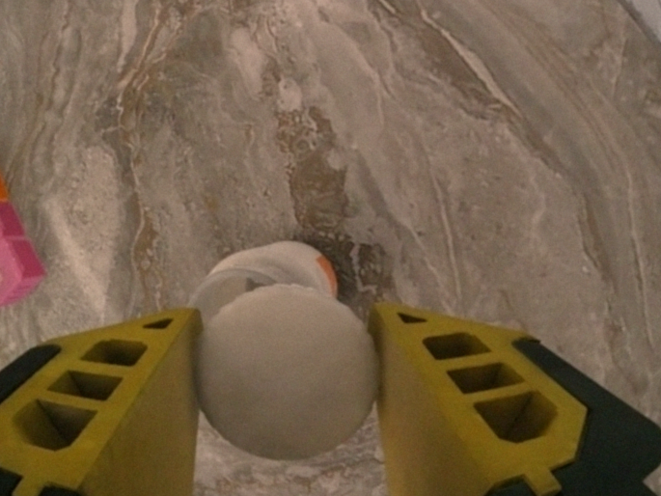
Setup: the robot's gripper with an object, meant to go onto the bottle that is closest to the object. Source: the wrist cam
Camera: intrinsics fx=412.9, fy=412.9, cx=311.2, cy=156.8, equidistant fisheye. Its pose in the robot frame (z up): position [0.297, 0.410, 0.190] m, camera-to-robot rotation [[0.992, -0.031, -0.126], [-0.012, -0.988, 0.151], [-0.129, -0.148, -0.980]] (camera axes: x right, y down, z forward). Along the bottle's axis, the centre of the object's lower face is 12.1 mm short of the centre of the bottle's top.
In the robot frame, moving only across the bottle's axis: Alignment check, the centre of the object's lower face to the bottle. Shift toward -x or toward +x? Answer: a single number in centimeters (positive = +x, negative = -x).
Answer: -1.50

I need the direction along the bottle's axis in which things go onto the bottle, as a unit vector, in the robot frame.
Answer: [0.00, 0.00, -1.00]

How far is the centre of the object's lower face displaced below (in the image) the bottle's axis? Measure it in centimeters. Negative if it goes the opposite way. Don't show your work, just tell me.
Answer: 0.51

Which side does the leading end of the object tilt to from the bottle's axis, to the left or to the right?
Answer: Left

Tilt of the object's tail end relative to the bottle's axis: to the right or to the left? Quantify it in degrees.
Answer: 10 degrees right

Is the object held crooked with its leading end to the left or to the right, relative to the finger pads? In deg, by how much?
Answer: 0 degrees

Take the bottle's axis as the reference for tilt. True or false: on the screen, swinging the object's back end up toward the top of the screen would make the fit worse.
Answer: True

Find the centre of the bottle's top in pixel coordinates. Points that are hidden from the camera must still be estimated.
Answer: [241, 329]

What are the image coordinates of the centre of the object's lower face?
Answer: [286, 364]

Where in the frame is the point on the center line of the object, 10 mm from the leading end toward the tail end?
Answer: [285, 373]

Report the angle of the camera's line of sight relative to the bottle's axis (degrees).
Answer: 23

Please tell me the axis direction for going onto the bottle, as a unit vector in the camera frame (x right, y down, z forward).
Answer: [0.13, 0.15, 0.98]

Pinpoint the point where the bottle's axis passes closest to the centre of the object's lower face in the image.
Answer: [227, 341]

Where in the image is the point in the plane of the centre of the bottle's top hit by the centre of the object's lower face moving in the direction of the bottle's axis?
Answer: [294, 350]
